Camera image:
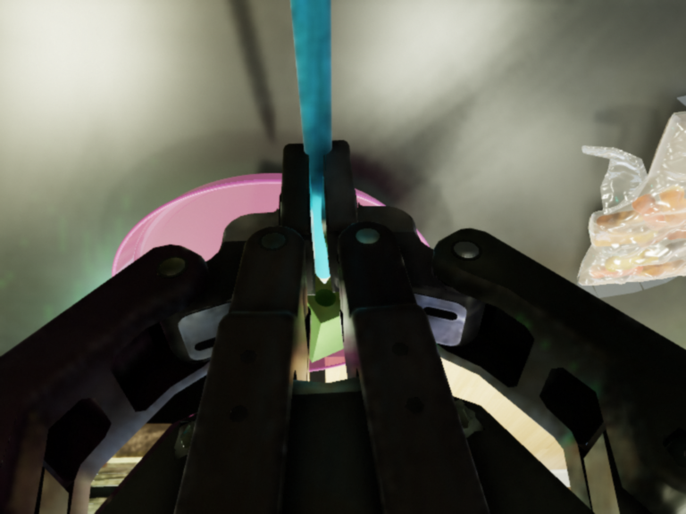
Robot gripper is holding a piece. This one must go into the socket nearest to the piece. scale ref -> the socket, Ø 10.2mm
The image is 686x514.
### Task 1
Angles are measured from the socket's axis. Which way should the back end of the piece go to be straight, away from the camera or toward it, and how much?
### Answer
Away from the camera, 18.5 degrees.
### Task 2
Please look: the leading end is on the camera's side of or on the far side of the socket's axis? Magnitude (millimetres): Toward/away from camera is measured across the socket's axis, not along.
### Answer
3 mm to the camera's side
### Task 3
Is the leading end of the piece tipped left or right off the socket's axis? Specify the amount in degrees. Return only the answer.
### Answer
5.0° right
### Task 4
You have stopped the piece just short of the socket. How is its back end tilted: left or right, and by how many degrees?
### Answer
Left, 5.0°
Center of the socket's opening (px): (325, 297)
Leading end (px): (324, 282)
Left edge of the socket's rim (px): (314, 295)
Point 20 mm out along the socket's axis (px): (331, 271)
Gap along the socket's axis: 15 mm
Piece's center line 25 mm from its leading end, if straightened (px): (332, 245)
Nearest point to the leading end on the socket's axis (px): (329, 278)
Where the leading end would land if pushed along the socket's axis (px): (320, 302)
